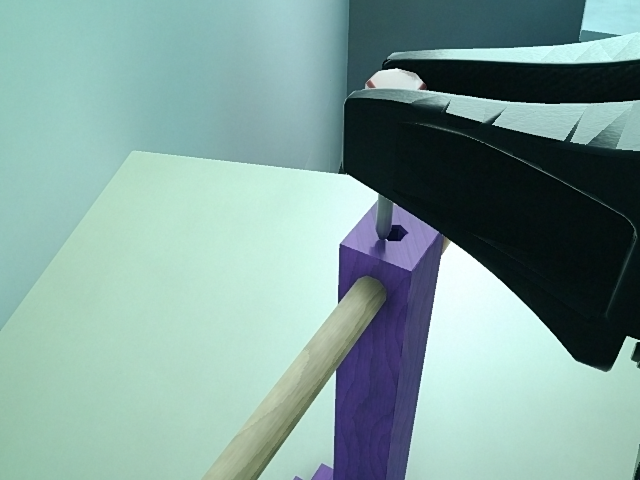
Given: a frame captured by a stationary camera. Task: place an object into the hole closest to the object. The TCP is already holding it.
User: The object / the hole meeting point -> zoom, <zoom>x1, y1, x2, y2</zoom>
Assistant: <zoom>330, 180, 430, 280</zoom>
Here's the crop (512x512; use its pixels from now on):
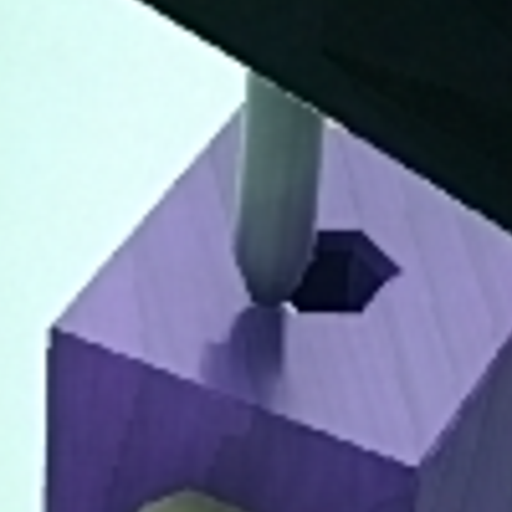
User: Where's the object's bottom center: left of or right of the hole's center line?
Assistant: Left
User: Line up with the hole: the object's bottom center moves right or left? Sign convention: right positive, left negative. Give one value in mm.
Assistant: 3.0
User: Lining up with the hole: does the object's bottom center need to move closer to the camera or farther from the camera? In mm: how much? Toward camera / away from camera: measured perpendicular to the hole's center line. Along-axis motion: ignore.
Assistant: Farther, 3.2 mm
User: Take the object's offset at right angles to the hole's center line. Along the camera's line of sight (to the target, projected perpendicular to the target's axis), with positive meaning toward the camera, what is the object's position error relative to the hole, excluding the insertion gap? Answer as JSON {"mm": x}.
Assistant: {"mm": 3.2}
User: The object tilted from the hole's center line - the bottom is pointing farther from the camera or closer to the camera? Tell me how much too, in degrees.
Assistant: 0°
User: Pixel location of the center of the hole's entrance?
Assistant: [327, 271]
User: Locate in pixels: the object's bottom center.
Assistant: [268, 297]
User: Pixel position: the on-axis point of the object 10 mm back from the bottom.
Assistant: [281, 153]
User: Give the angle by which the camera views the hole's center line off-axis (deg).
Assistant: 50°
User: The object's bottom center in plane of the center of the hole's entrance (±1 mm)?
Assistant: Yes
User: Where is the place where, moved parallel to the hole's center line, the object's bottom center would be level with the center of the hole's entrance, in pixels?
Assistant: [268, 303]
